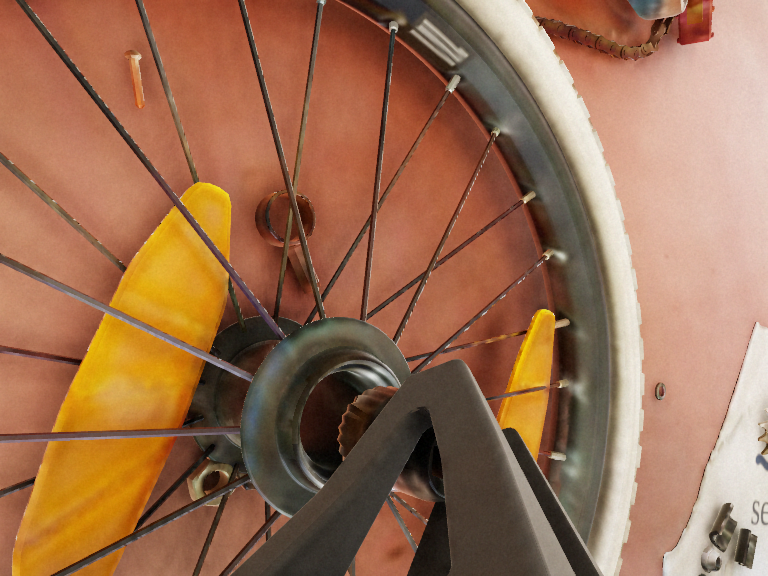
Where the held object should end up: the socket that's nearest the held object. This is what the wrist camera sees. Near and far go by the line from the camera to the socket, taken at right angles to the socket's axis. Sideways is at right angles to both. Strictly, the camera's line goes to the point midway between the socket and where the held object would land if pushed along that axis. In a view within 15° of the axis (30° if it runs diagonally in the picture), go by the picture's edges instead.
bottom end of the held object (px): [373, 431]

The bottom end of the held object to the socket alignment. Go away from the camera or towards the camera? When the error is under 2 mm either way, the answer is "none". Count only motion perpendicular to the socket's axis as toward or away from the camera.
away

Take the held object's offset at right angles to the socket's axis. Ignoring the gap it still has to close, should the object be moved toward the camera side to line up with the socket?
No
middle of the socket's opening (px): [355, 424]
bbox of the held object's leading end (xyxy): [334, 386, 408, 477]
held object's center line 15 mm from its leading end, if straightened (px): [410, 444]
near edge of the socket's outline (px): [304, 406]
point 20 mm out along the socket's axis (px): [398, 438]
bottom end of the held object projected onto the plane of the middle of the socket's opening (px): [343, 421]
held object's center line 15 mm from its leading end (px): [410, 443]
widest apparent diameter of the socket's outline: 126 px
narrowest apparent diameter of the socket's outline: 99 px
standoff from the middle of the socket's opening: 14.3 mm
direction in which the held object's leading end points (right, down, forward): [-0.59, 0.03, 0.80]
